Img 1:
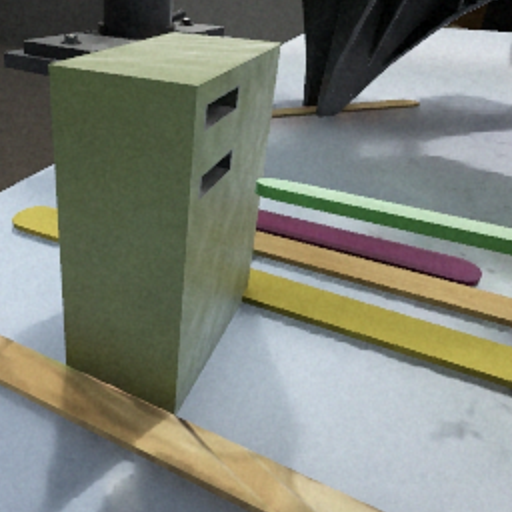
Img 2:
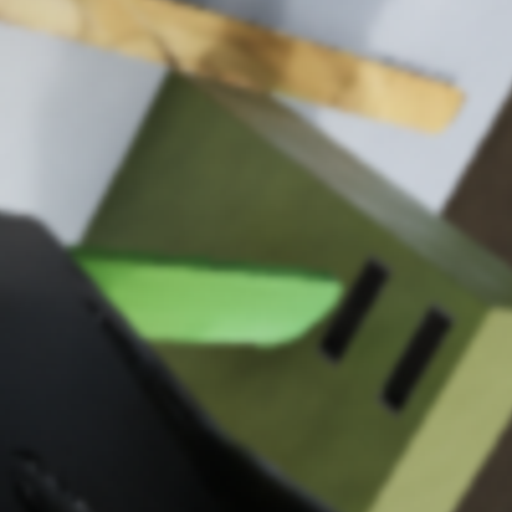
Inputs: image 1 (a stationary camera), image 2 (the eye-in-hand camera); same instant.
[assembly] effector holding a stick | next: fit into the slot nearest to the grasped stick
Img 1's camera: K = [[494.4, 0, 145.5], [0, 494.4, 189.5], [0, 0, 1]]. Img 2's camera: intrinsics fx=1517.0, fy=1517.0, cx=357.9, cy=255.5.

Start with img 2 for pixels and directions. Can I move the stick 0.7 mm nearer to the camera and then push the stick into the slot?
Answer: No. Roll the stick 16.3° anticlockwise, as seen from its back end. Then make that move, and slide it straight in.
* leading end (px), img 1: (257, 184)
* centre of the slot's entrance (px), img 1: (216, 172)
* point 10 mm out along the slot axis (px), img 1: (277, 186)
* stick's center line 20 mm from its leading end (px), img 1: (395, 215)
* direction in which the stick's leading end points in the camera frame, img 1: [-0.87, -0.22, 0.44]
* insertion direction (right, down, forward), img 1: [-0.88, -0.22, 0.42]
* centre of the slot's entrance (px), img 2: (353, 311)
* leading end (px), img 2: (319, 309)
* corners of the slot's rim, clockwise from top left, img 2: (369, 258), (389, 274), (338, 362), (318, 346)
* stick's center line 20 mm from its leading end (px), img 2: (225, 302)
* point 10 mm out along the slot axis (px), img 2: (310, 308)
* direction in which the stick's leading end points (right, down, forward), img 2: [0.51, 0.07, 0.86]
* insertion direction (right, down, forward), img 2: [0.53, 0.06, 0.84]
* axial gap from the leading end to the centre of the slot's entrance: 6.8 mm
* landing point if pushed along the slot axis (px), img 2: (348, 310)
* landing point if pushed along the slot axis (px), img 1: (217, 175)
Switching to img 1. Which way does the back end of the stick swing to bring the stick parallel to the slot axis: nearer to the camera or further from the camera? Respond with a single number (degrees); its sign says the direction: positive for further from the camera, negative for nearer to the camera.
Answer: 1.6
